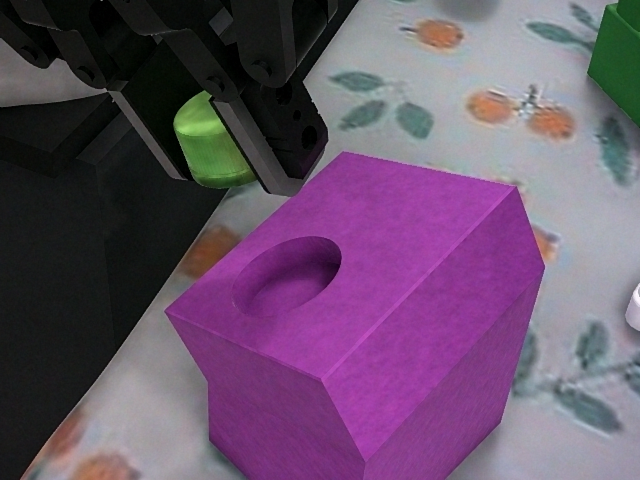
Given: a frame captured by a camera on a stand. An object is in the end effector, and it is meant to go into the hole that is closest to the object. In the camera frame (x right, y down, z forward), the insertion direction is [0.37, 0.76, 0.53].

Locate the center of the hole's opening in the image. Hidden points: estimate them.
[285, 274]
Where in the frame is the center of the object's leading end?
[244, 156]
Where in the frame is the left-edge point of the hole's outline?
[232, 302]
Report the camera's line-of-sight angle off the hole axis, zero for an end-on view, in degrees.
57 deg
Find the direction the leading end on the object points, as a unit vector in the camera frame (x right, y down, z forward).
[0.28, 0.78, 0.56]
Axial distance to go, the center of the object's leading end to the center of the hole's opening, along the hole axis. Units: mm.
33.1 mm
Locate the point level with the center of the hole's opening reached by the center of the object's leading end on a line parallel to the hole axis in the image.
[290, 247]
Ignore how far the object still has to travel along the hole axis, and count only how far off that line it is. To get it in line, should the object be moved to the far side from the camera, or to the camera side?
To the camera side, 12.2 mm.
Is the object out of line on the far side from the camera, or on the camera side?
On the far side from the camera, 12.2 mm.
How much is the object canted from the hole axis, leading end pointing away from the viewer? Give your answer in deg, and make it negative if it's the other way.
2
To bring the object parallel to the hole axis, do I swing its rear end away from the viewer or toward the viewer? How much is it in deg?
Away, 2 deg
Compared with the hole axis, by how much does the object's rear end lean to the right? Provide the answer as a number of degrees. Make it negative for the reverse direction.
5
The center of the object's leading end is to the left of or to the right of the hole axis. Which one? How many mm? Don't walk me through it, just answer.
Right, 4.8 mm
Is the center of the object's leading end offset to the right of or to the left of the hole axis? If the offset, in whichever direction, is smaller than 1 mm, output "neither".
Right
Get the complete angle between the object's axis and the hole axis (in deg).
6 deg
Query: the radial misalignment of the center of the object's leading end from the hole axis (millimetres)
13.1 mm
